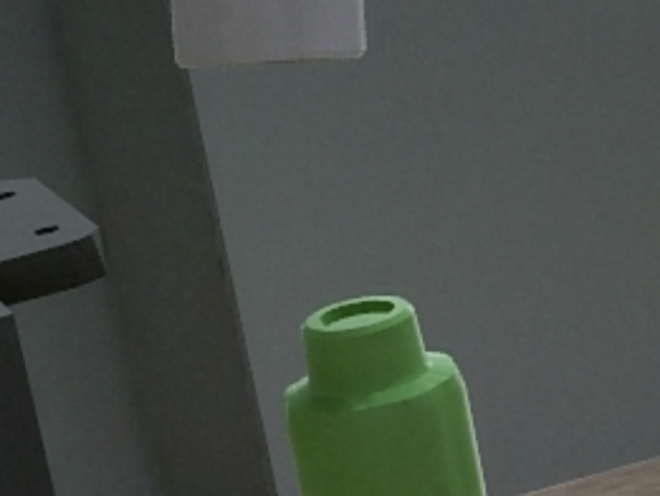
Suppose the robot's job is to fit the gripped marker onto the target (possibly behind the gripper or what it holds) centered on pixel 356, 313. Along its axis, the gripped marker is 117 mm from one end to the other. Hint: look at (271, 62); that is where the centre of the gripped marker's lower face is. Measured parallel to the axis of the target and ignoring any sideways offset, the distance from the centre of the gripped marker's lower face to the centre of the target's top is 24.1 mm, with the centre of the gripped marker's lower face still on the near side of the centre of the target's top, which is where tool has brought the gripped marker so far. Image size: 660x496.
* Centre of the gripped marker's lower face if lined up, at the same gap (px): (305, 58)
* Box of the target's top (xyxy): [299, 293, 413, 332]
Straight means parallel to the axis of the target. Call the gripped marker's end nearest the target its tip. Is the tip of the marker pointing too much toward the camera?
Yes
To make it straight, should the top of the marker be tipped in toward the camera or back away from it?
It should be tipped 14 degrees in toward the camera.
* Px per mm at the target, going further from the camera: 3.0
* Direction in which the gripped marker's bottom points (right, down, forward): [0.06, 0.99, 0.11]
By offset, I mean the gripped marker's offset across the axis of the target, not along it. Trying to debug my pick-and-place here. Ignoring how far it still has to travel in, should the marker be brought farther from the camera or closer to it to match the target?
Closer
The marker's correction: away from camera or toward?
Toward the camera.
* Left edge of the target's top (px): (298, 324)
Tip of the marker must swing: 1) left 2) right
2
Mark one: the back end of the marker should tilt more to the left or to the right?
left
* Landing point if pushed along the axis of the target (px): (322, 316)
